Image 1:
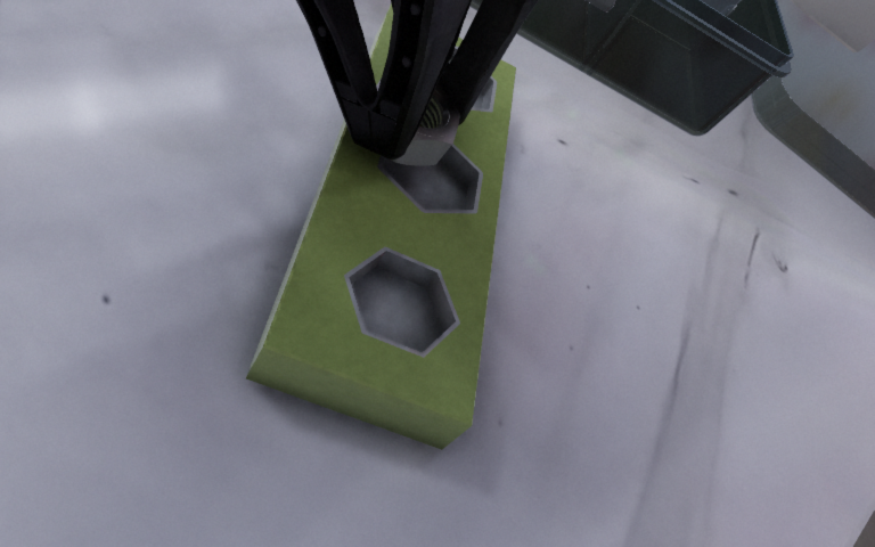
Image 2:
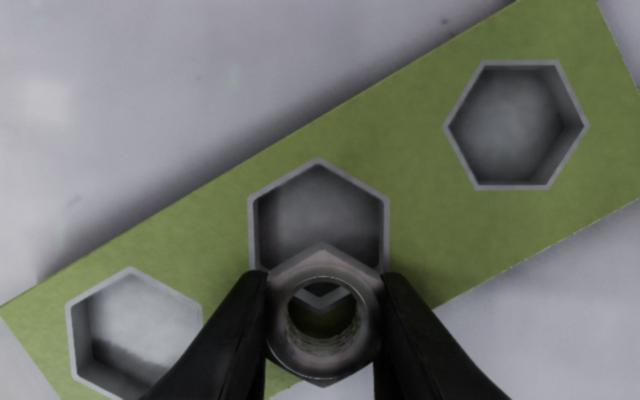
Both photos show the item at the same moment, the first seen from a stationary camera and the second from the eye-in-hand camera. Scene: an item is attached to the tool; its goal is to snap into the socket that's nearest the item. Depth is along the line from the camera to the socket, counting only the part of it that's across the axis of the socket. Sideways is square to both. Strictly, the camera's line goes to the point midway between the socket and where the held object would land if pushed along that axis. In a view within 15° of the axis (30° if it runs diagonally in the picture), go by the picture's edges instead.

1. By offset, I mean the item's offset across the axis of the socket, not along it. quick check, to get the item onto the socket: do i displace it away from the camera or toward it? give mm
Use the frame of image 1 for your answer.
toward the camera, 4 mm
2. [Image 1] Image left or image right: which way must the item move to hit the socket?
Image right
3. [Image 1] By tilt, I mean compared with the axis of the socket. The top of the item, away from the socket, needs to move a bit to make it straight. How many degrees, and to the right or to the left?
4.1° to the left
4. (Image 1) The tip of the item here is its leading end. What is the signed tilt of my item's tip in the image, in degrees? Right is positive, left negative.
-4.1°
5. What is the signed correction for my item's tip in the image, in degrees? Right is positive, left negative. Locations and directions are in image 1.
4.1°
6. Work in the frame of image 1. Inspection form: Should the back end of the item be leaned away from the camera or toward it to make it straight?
The back end should be leaned 2.4° away from the camera.
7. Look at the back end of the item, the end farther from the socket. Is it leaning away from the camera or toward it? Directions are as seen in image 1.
Toward it
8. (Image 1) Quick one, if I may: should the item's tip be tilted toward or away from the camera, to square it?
Toward
